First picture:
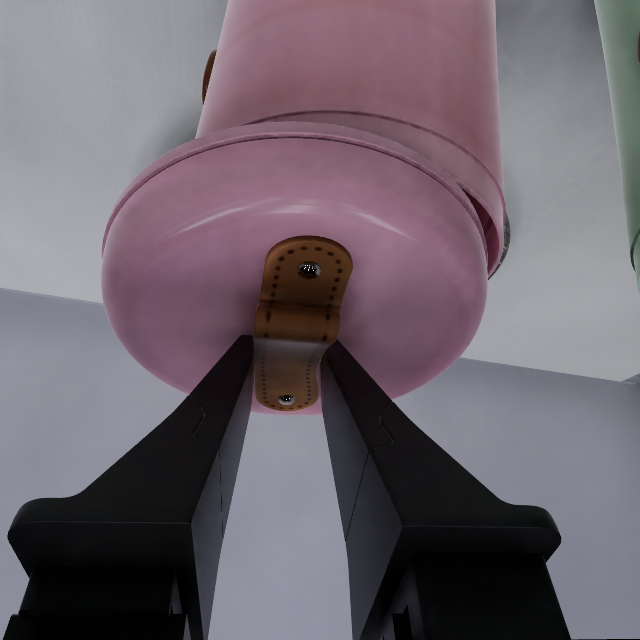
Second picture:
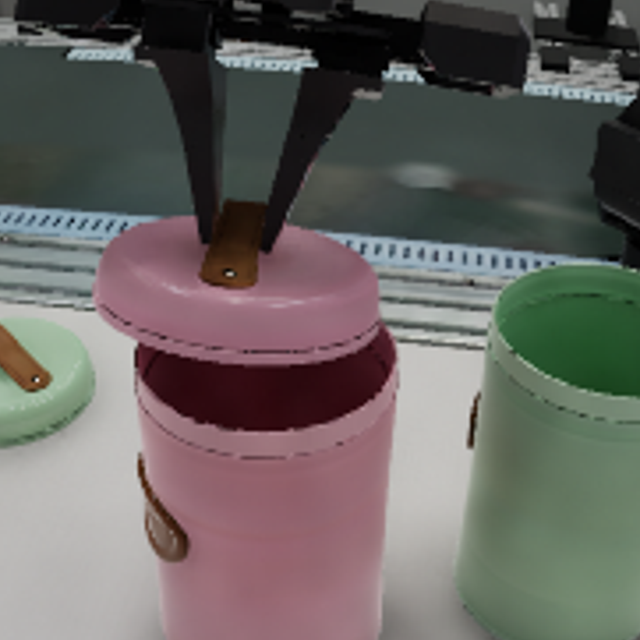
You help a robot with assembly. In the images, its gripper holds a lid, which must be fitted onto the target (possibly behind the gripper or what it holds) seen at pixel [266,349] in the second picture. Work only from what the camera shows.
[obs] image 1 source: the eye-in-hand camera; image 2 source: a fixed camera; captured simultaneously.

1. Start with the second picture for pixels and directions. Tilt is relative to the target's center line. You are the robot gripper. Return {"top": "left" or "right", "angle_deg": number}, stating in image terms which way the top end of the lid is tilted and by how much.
{"top": "right", "angle_deg": 7}
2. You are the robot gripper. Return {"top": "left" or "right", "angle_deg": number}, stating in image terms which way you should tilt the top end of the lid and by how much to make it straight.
{"top": "left", "angle_deg": 7}
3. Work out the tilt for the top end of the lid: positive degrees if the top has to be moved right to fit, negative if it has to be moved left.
-7°
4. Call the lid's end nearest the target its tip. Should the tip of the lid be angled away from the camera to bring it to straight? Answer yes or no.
yes
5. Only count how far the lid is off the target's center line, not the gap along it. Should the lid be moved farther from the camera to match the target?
No
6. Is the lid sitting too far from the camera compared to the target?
Yes
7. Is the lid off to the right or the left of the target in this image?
The left
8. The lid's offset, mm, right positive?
-11.4 mm
